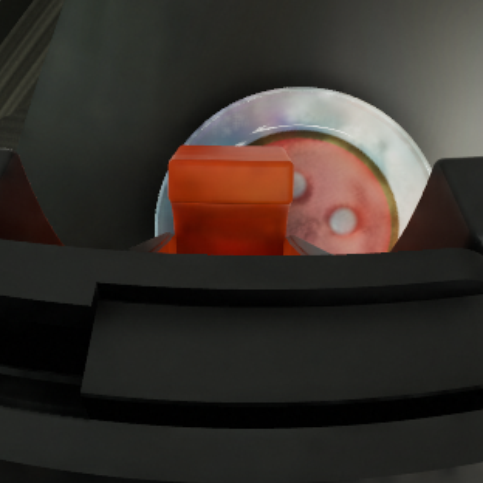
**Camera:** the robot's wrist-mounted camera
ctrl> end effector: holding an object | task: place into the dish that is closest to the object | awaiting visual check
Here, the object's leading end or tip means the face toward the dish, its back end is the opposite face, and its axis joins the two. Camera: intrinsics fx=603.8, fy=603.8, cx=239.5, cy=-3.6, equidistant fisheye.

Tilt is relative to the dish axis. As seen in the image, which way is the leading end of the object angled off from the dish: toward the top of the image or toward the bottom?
top
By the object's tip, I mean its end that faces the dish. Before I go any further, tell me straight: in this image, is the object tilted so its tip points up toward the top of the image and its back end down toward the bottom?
Yes
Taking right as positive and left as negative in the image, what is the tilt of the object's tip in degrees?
-7°
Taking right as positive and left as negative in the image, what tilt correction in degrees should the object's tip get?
7°
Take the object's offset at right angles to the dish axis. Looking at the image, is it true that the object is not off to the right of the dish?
Yes
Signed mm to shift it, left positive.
-19.5 mm
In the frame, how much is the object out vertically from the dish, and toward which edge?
3.9 mm, toward the bottom edge
